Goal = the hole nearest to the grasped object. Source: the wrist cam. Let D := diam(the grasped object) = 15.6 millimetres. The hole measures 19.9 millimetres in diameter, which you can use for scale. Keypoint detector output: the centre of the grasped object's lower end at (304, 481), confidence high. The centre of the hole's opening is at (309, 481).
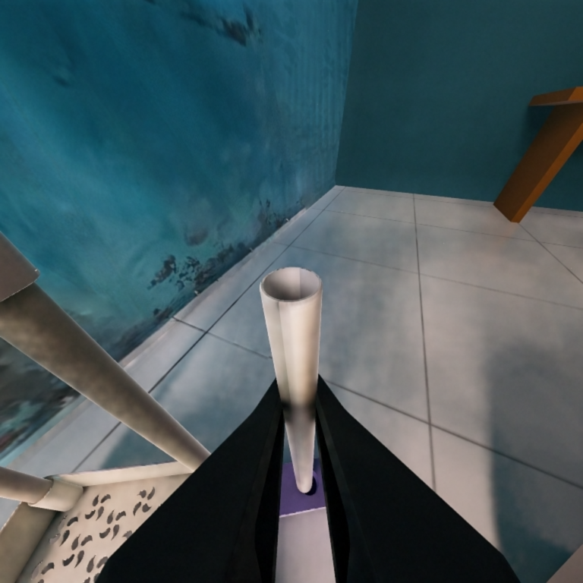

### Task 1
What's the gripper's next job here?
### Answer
Swing the grasped object's upper end 3 degrees right and 3 degrees down in the image, pivoting on its leading end. Move the grasped object 5 mm right. Then slide it straight in.
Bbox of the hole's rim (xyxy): [299, 468, 318, 495]
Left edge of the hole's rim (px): (299, 481)
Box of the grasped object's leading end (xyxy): [296, 471, 312, 492]
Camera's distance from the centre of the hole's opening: 28.3 cm
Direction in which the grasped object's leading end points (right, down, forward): [0.05, 0.79, 0.61]
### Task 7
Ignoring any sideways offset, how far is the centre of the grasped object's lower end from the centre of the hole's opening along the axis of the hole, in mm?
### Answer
Can't tell exactly when looking along the axis: about 0 to 22 mm. A side view would settle it.
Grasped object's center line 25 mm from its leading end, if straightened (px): (305, 478)
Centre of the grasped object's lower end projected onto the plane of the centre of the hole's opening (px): (303, 482)
